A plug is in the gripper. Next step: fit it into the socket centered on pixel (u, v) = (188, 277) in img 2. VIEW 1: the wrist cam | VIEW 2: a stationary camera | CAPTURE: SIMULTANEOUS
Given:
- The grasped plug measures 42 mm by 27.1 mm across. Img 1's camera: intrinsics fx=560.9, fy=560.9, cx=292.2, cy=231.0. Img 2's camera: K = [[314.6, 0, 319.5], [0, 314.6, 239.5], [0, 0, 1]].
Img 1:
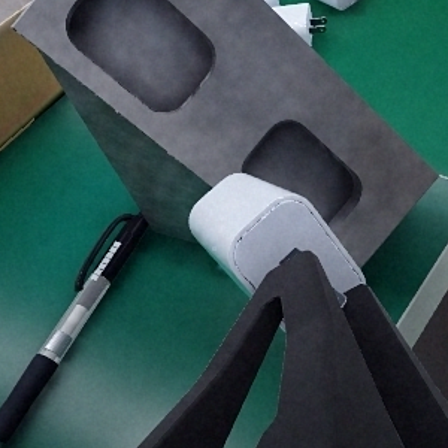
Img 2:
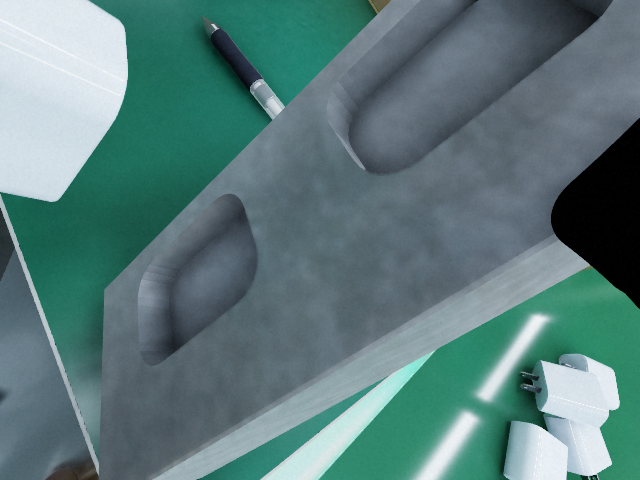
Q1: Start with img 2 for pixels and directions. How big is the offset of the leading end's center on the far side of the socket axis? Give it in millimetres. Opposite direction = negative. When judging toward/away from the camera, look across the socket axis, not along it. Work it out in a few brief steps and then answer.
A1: Img 2: leading end at (86,118), socket at (188,277)
Img 1: leading end at (249,236), socket at (303,182)
Let g be the gap along the axis, d the offset away from img 2's camera, and s the offset downward in img 2
s ≈ -26.9 mm
In img 2 it looks 30.8 mm out along the axis: 0.85 g + 0.52 d + 0.09 s = 30.8
In img 1 it looks 24.9 mm across the axis (down is positive): 0.86 d - 0.51 s = 24.9
Solving: g = 31.1 mm, d = 13.0 mm
Answer: +13.0
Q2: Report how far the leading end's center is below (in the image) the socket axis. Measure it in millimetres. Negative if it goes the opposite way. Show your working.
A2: Leading end at (86,118), socket at (188,277)
Gap along the axis ≈ 31.1 mm
Pushed straight in, it lands at (203,180)
Its miss has a component of 95.6 px up in the image
Scale that way ≈ 3.56 px/mm
Offset = 95.6 / 3.56 = 26.9 mm
Answer: -26.9
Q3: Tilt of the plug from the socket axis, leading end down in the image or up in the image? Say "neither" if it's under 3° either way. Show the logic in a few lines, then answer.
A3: Leading end at (86,118)
10 mm back along its center line: (27,95)
If it were straight, that would be at (29,88)
The difference has a component of 7.6 px down in the image
At about 4.97 px/mm, that's 7.6 / 4.97 = 1.5 mm
Its back end leans asin(1.5 / 10) = 9° that way, so its leading end points up in the image
Answer: Up
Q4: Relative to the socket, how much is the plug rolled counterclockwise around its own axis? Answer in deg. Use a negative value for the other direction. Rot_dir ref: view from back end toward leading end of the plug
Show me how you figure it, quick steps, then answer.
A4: Across its leading end, its midline runs from (53,170) to (129,49)
Matched to the socket, that would run from (53,182) to (127,37)
So it's rolled about 11° clockwise
Answer: -11
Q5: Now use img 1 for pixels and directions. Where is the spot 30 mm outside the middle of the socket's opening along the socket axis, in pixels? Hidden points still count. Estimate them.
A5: (327,197)
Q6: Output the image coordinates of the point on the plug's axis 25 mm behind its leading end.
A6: (277,256)
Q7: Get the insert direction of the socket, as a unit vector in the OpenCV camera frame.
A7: [-0.25, -0.25, 0.93]
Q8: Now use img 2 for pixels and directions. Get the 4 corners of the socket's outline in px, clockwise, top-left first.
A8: (136,276), (235,180), (267,279), (140,378)
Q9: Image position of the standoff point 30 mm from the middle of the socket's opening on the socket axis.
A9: (50,245)
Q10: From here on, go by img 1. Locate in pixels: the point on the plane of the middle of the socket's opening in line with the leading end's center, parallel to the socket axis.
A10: (234,215)
